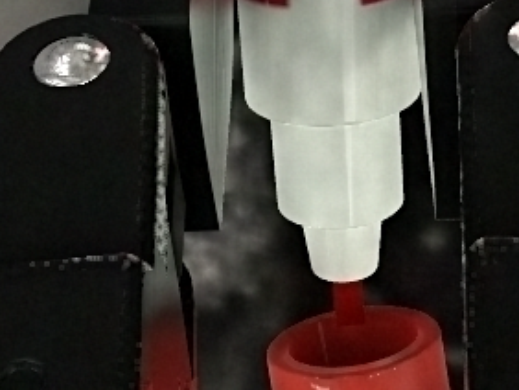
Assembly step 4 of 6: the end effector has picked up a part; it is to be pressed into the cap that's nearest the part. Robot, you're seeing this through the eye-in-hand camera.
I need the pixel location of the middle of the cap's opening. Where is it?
x=352, y=339
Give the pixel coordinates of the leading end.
x=349, y=318
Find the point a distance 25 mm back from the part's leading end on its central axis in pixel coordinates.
x=332, y=78
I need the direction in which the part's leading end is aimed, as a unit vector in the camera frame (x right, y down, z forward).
[0.07, 0.97, 0.22]
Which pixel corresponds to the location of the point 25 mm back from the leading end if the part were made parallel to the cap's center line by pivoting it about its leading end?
x=309, y=71
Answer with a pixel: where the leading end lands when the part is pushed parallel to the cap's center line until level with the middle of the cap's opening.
x=351, y=332
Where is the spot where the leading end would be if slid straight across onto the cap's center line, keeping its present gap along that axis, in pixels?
x=350, y=324
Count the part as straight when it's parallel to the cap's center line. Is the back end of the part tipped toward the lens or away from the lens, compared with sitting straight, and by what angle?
Toward the lens, 7.4°
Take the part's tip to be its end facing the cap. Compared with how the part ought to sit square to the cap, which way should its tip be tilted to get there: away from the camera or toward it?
Toward it
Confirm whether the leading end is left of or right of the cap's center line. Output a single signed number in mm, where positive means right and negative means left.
0.0
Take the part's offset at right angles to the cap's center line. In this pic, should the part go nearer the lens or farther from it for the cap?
Nearer
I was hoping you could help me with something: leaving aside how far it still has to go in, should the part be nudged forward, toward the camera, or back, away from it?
forward
